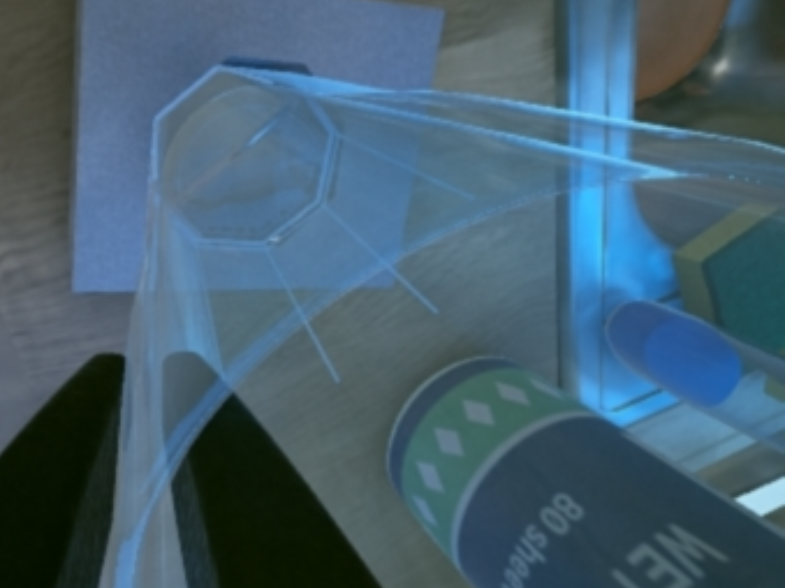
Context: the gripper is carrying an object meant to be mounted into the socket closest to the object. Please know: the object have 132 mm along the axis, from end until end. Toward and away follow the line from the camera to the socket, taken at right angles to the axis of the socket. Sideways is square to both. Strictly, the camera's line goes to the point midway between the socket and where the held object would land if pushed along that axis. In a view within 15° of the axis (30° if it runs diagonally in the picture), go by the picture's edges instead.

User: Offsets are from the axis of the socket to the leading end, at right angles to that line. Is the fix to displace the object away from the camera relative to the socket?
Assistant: Yes
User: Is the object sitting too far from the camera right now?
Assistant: No
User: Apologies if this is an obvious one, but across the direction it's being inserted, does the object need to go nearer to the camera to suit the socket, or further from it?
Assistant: further
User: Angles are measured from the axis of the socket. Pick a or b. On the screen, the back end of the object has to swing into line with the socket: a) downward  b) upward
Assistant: b
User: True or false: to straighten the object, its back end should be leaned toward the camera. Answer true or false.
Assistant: false
